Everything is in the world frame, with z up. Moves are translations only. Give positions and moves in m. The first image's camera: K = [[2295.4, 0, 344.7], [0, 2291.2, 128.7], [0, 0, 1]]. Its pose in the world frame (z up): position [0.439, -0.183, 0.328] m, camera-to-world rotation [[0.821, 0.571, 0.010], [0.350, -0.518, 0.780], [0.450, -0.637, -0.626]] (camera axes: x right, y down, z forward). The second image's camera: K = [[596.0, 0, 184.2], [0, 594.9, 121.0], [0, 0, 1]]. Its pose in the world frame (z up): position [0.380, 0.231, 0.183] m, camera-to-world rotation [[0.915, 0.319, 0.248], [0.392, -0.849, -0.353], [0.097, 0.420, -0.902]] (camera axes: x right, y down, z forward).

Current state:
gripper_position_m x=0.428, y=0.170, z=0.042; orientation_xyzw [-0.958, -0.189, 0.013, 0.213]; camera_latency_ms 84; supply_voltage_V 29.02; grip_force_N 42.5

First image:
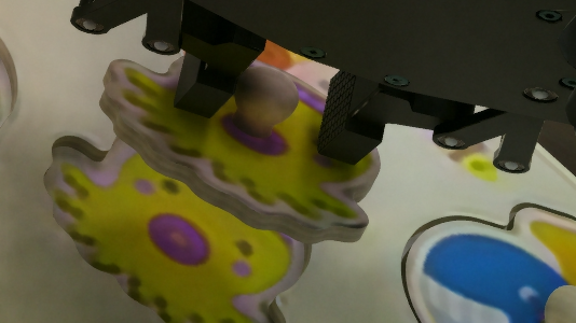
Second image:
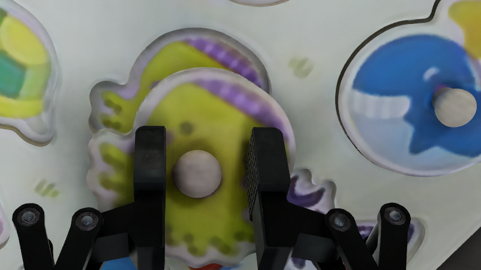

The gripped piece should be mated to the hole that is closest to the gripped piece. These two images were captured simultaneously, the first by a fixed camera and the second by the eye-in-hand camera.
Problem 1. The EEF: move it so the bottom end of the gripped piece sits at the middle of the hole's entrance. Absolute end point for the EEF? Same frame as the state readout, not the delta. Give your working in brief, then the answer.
Now at x=0.428, y=0.170, z=0.042
Move by x=-0.001, y=0.003, z=-0.029
x: 0.428 - 0.001 = 0.427
y: 0.170 + 0.003 = 0.173
z: 0.042 - 0.029 = 0.013
Final answer: x=0.427, y=0.173, z=0.013
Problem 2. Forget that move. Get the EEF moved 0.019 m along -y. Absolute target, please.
x=0.428, y=0.151, z=0.042
